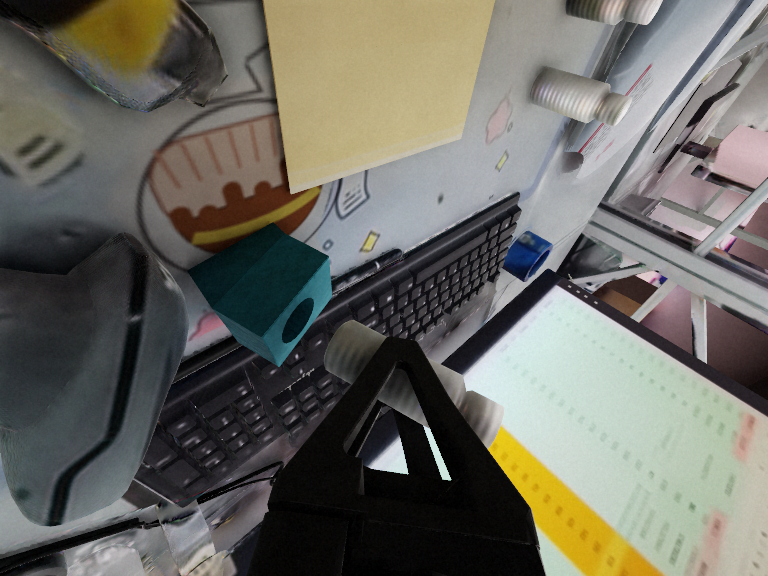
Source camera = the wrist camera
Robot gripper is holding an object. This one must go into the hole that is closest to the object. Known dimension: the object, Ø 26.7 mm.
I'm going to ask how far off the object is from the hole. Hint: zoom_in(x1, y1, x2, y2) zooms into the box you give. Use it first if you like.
zoom_in(150, 160, 560, 570)
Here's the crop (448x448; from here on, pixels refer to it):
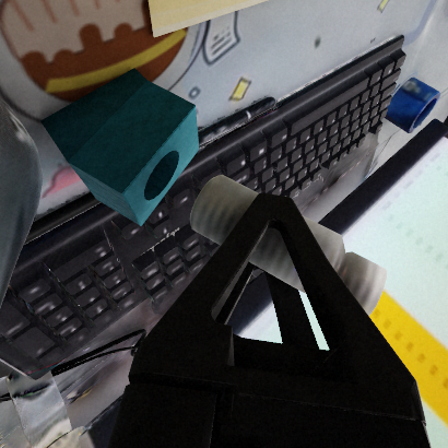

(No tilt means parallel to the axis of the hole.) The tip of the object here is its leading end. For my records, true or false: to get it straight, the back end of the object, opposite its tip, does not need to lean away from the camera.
False

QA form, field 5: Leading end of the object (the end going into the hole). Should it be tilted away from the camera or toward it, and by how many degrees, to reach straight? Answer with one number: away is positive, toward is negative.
-5°

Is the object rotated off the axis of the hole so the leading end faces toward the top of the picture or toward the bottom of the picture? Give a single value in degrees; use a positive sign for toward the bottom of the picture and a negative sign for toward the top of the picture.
1

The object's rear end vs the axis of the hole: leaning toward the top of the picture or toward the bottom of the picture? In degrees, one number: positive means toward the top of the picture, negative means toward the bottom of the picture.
1

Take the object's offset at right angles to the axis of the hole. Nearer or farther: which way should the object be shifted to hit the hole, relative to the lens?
Farther
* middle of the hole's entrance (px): (162, 175)
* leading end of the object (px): (204, 200)
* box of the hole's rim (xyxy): [144, 150, 179, 200]
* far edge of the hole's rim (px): (170, 179)
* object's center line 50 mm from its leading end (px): (308, 255)
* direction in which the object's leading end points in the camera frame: [-0.88, -0.41, 0.25]
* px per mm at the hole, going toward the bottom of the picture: 2.1
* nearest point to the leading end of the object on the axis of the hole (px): (210, 202)
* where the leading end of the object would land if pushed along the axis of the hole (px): (153, 171)
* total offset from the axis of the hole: 12 mm
